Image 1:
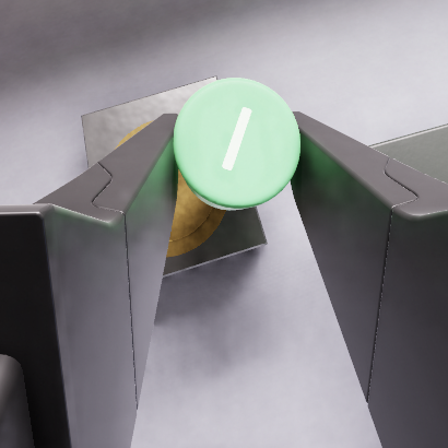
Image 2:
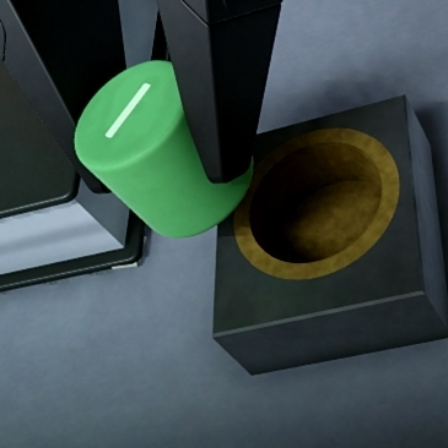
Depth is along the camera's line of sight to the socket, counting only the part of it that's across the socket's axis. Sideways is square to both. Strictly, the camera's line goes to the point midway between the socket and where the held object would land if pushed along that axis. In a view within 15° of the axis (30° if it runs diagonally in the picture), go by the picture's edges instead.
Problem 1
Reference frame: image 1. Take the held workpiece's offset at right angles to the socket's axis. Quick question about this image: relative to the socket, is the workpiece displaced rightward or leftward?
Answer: It's displaced rightward.

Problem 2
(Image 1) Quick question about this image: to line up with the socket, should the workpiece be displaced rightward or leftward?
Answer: It should be displaced leftward.

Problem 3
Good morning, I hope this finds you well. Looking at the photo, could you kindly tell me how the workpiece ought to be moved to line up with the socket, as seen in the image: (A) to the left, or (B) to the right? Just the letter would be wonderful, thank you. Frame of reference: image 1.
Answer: A

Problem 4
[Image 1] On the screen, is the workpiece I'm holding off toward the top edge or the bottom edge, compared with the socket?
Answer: top

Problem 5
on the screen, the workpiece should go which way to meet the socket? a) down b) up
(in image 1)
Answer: a

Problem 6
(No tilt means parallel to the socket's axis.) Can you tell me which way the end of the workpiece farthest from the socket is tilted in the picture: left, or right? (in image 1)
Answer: Right
